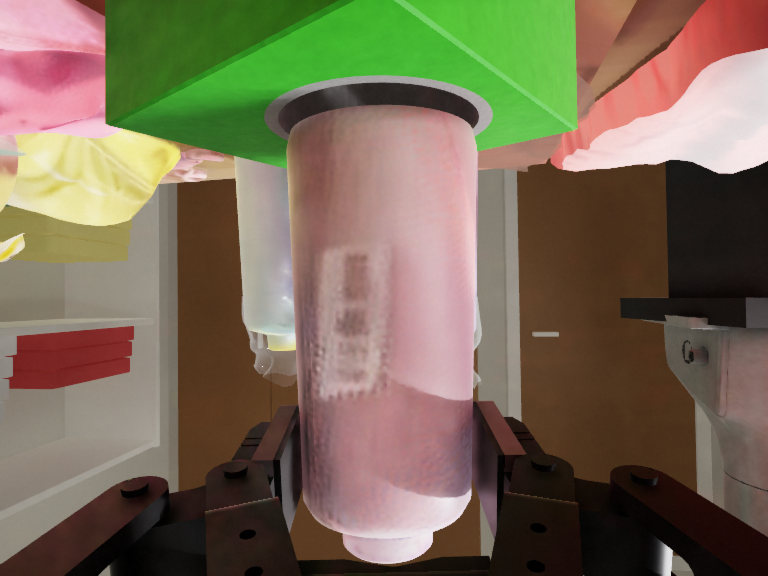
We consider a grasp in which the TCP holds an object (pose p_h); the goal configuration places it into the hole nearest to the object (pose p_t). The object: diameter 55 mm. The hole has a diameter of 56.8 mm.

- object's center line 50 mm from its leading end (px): x=384, y=303
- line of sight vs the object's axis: 72°
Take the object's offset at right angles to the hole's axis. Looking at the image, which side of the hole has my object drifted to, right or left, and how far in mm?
Right, 0.7 mm
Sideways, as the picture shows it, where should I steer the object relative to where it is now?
Further left
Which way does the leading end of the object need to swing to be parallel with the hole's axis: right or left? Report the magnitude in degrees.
0°
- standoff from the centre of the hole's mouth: 1.6 mm
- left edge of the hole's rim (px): x=279, y=125
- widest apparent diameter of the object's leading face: 182 px
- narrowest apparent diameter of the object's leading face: 59 px
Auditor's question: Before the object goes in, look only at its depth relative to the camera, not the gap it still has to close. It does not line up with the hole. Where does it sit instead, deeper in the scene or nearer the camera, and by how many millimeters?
Deeper in the scene, 3.0 mm
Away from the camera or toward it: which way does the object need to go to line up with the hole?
toward
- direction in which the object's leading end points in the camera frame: [-0.02, -1.00, 0.01]
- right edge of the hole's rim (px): x=477, y=123
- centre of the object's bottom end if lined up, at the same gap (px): x=378, y=130
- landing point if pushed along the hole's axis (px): x=381, y=127
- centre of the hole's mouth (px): x=378, y=124
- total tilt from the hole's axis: 0°
